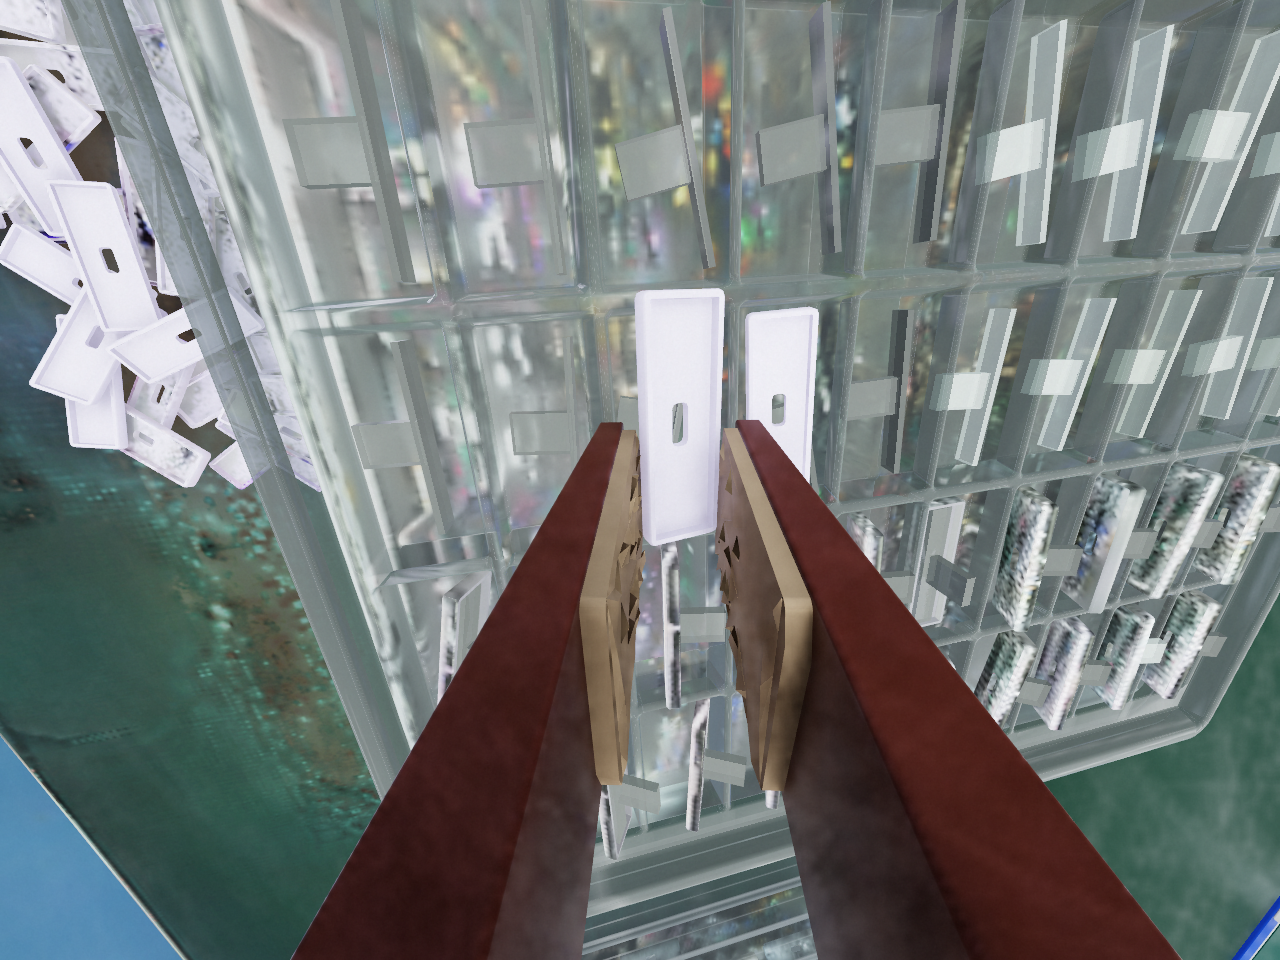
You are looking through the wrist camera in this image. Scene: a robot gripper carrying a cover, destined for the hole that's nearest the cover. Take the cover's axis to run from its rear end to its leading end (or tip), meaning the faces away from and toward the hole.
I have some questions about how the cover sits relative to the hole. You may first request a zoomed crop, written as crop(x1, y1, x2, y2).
crop(380, 110, 930, 660)
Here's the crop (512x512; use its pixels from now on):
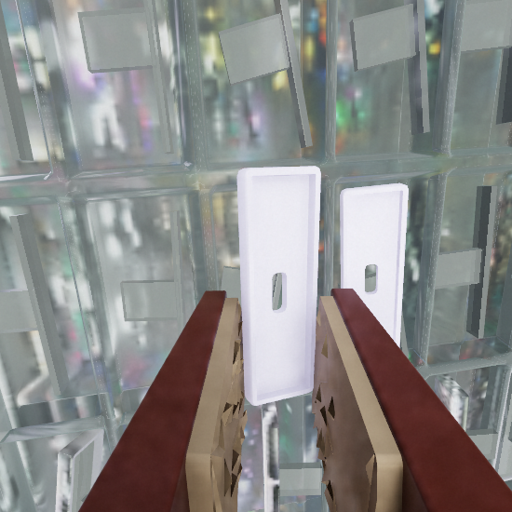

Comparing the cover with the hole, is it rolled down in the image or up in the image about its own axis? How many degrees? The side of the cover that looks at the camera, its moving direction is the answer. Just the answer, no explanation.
up, 1°

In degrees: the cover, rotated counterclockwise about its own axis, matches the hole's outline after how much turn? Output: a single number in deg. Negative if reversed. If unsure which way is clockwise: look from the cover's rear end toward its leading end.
+1

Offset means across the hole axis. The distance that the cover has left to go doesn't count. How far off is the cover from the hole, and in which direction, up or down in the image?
4.3 mm up

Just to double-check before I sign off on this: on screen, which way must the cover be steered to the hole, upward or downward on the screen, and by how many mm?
Downward, 4.3 mm

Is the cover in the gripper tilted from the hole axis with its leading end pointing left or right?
left

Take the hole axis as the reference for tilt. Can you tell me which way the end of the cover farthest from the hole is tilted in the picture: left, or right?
Right

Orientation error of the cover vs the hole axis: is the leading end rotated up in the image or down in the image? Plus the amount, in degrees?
0°

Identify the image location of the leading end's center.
[274, 290]

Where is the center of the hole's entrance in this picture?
[272, 296]

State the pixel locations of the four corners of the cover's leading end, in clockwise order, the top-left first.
[235, 168], [310, 166], [305, 384], [243, 399]

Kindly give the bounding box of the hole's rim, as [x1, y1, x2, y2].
[208, 177, 326, 398]

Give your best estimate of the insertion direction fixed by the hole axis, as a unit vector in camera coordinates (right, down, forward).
[-0.21, -0.35, 0.92]

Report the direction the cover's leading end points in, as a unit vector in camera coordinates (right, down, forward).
[-0.39, -0.32, 0.86]

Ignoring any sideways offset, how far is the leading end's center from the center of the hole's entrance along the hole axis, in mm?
13.2 mm

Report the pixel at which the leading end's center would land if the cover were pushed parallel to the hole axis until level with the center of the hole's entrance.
[255, 274]

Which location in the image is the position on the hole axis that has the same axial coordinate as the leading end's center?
[294, 315]
